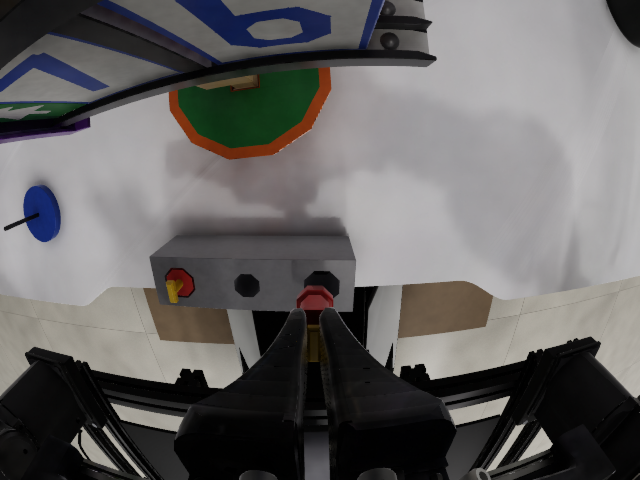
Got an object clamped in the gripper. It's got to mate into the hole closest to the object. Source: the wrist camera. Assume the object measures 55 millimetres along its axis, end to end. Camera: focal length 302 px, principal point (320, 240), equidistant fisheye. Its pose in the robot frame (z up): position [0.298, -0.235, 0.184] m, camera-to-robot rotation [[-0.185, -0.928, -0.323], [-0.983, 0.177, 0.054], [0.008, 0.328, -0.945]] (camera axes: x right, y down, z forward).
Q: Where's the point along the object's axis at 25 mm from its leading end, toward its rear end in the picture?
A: (314, 318)

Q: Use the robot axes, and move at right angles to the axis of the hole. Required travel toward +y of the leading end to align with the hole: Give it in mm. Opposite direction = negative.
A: -3

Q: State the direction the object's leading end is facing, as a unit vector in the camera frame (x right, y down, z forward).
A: [-0.01, -0.11, 0.99]

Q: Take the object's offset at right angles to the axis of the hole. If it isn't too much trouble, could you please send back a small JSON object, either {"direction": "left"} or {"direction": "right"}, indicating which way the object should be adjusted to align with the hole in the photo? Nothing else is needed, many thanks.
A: {"direction": "right"}

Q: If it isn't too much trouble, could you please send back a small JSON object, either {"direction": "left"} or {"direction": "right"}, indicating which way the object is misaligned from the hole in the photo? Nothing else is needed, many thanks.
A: {"direction": "left"}

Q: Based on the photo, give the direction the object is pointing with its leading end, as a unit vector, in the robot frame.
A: [-0.22, 0.04, -0.97]

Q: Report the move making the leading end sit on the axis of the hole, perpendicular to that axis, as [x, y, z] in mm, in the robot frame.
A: [-2.6, -3.5, 0.0]

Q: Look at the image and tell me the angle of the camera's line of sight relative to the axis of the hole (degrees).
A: 28

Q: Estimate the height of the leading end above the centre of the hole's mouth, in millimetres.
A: 21

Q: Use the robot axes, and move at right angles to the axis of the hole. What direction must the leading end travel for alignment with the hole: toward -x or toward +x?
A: -x

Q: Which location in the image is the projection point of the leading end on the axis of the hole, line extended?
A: (322, 304)

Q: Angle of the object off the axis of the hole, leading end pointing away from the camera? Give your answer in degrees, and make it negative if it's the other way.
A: 13

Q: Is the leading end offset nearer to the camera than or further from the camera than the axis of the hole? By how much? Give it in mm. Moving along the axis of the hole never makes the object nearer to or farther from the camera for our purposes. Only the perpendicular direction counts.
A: 2 mm nearer

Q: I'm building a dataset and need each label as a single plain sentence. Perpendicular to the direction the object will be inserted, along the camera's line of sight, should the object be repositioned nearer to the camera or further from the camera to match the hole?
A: It should be repositioned further from the camera.

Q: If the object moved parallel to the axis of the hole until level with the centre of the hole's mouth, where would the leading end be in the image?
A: (315, 284)

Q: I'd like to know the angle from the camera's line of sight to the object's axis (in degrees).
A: 18

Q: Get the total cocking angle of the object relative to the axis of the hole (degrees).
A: 13
